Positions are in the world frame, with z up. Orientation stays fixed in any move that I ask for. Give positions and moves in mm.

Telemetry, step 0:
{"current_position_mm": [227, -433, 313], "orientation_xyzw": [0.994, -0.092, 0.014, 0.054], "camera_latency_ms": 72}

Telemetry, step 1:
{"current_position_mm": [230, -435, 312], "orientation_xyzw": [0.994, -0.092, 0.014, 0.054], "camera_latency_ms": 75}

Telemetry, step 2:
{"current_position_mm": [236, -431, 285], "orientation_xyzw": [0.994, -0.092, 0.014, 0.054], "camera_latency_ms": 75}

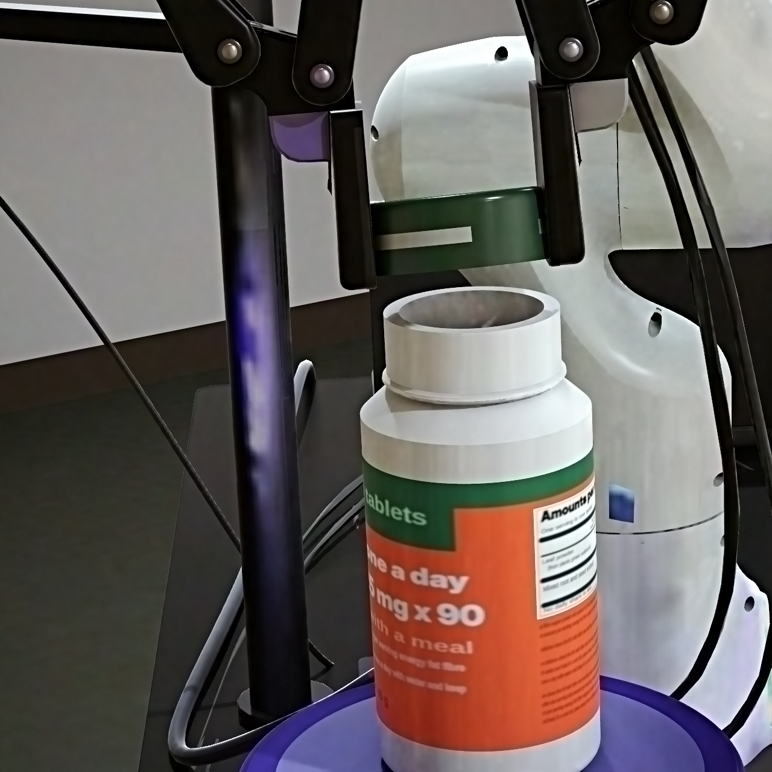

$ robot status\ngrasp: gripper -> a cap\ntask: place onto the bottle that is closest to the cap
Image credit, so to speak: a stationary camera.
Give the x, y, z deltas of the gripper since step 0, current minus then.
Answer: [9, 2, -28]
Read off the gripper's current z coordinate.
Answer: 285
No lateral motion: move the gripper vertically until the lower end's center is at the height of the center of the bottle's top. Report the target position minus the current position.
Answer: [0, 0, -10]
